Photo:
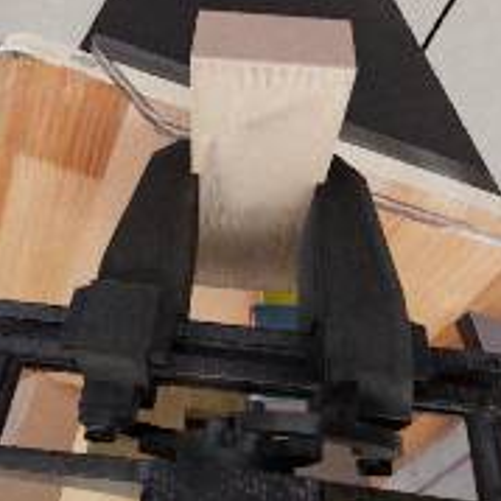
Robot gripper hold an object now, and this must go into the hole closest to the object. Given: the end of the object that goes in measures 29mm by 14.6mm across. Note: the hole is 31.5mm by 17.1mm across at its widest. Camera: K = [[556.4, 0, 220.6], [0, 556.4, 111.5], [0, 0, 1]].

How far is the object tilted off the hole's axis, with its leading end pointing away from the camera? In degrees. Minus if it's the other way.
1

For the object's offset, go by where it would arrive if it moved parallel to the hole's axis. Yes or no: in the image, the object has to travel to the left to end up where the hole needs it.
Yes

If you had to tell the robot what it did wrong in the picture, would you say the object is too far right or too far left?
I'd say it's too far right.

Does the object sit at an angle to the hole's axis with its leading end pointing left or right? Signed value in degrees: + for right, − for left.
-1

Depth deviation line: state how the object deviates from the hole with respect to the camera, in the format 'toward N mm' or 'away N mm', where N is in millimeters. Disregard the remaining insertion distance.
away 22 mm

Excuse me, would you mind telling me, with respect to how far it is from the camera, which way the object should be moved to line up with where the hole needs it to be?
Nearer the camera

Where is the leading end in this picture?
(244, 268)

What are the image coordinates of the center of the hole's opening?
(222, 433)

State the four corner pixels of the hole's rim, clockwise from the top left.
(184, 407), (263, 412), (262, 461), (180, 455)

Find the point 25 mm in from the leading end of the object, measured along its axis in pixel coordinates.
(249, 224)

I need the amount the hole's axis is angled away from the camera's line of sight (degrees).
14°

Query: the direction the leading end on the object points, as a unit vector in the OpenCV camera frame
[-0.02, 0.68, 0.73]

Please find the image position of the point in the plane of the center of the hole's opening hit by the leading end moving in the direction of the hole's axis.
(234, 376)

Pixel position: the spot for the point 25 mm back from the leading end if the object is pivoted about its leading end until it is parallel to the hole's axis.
(247, 222)
